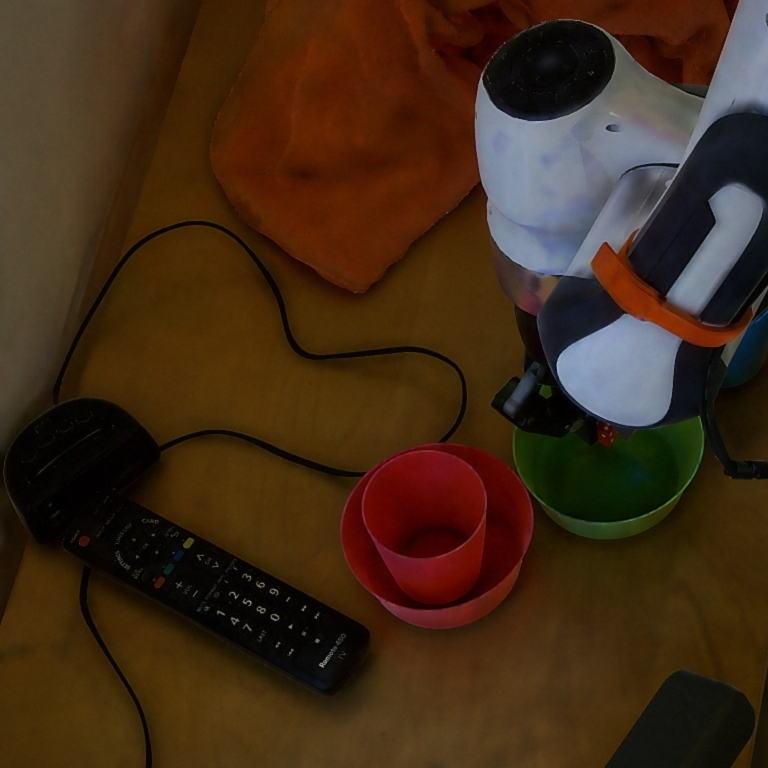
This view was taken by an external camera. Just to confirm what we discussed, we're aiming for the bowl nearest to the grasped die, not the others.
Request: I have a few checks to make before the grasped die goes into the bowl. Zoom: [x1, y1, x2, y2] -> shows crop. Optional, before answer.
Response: [378, 170, 768, 560]
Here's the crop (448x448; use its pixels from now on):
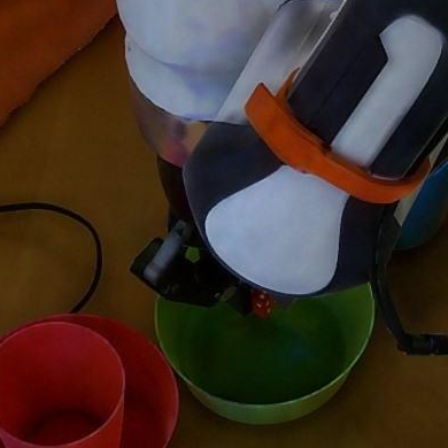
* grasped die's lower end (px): (261, 302)
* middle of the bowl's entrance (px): (264, 311)
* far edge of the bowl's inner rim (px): (251, 220)
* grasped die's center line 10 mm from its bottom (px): (260, 293)
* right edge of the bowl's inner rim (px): (372, 296)
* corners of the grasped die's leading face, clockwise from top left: (257, 287), (280, 297), (266, 318), (243, 307)
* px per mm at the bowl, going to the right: 1.9
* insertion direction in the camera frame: [0.13, 0.53, 0.84]
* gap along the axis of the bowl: 0.0068 m
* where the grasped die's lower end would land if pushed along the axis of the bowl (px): (262, 309)
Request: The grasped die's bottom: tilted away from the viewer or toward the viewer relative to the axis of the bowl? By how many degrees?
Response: 0 degrees
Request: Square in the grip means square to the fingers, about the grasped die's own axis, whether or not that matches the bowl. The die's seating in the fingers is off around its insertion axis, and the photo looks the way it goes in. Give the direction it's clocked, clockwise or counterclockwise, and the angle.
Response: counterclockwise, 13°
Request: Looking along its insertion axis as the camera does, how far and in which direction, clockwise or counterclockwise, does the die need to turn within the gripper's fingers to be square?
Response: It needs to turn 13° clockwise in the fingers.
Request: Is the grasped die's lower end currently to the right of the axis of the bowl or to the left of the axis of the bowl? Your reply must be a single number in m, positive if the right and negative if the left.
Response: -0.0006
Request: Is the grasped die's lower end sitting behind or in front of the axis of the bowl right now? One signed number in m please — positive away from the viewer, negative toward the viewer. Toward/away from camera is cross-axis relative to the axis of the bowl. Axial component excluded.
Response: 0.0013
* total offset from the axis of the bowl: 0.0015 m
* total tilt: 0 degrees
